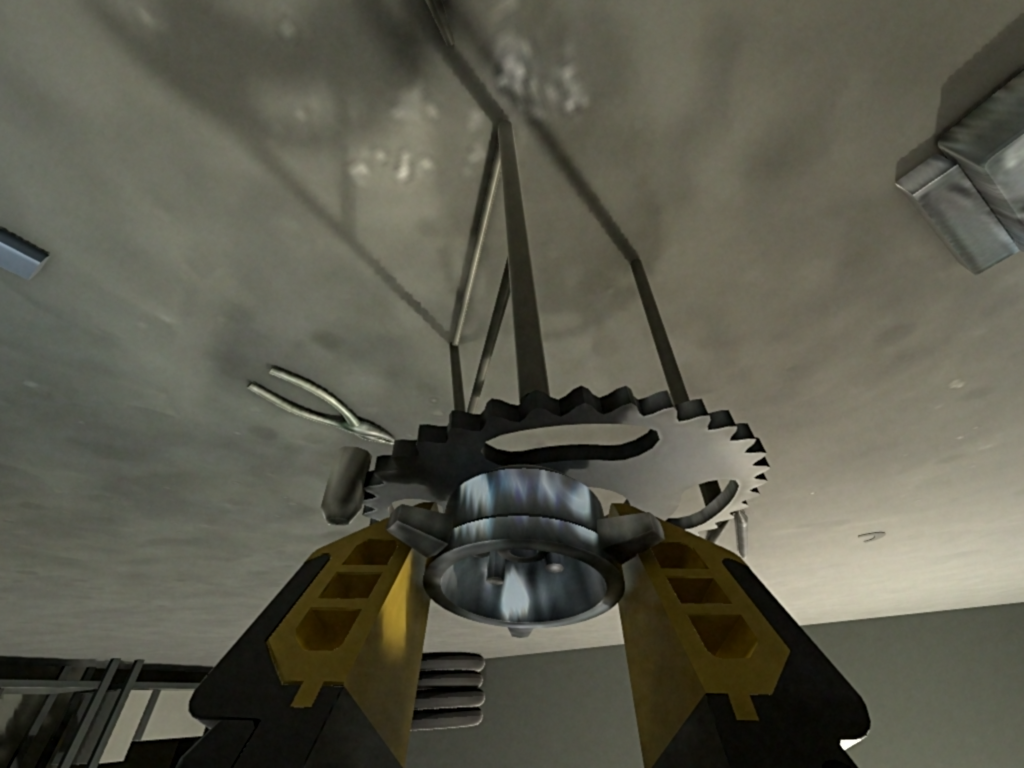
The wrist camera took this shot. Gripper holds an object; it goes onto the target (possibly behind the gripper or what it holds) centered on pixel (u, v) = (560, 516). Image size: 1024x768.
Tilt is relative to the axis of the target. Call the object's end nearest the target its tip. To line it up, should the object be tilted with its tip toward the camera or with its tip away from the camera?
Tilt it 11° with its tip toward the camera.

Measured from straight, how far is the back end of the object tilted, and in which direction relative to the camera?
11°, toward the camera

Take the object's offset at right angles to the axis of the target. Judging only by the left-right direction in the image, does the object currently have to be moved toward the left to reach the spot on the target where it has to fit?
No

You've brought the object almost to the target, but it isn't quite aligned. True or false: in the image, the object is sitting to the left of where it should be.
True

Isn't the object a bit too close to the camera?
Yes

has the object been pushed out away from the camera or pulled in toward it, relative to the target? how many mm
pulled in toward the camera, 35 mm

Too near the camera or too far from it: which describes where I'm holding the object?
Too near the camera.

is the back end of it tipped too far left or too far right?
left

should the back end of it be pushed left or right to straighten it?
right
